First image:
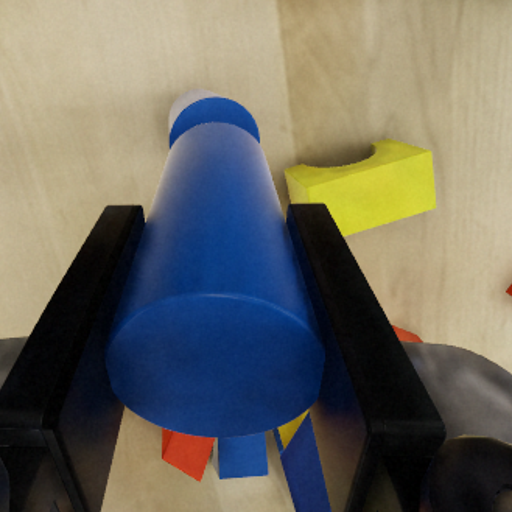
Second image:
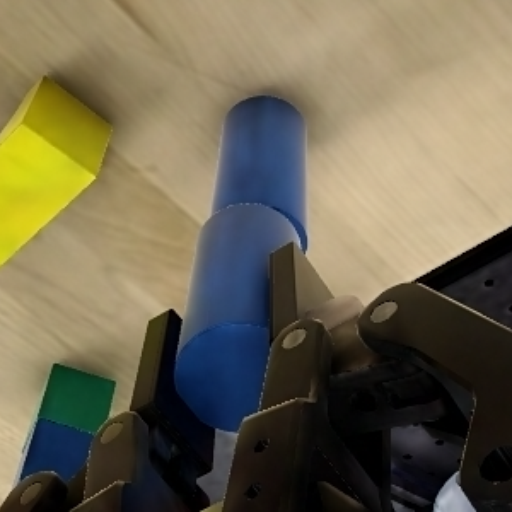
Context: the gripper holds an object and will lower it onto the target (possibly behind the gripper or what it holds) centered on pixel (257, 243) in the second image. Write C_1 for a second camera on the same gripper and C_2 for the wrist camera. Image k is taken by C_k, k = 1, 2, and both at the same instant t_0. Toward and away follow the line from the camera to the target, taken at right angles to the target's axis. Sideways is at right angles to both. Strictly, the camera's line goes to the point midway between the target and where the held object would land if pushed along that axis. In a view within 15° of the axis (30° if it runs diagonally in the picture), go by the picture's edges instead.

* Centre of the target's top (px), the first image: [215, 143]
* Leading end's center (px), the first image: [216, 168]
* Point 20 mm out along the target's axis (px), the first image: [225, 159]
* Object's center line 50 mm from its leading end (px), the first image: [214, 314]
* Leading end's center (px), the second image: [248, 250]
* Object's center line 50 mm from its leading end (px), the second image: [242, 354]
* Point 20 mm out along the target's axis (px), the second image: [254, 292]
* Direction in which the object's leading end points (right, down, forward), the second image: [0.02, -0.42, 0.91]
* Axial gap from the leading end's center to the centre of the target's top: 9 mm
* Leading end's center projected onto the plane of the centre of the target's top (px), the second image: [249, 229]
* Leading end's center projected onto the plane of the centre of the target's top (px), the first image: [212, 161]
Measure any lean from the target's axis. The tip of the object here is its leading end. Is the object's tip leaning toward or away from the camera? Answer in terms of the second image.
It's leaning away from the camera.
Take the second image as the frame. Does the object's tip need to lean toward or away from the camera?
It needs to lean toward the camera.
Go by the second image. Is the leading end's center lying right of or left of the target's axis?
Left
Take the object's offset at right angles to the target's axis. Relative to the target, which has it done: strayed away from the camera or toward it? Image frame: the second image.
toward
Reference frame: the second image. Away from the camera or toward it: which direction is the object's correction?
Away from the camera.
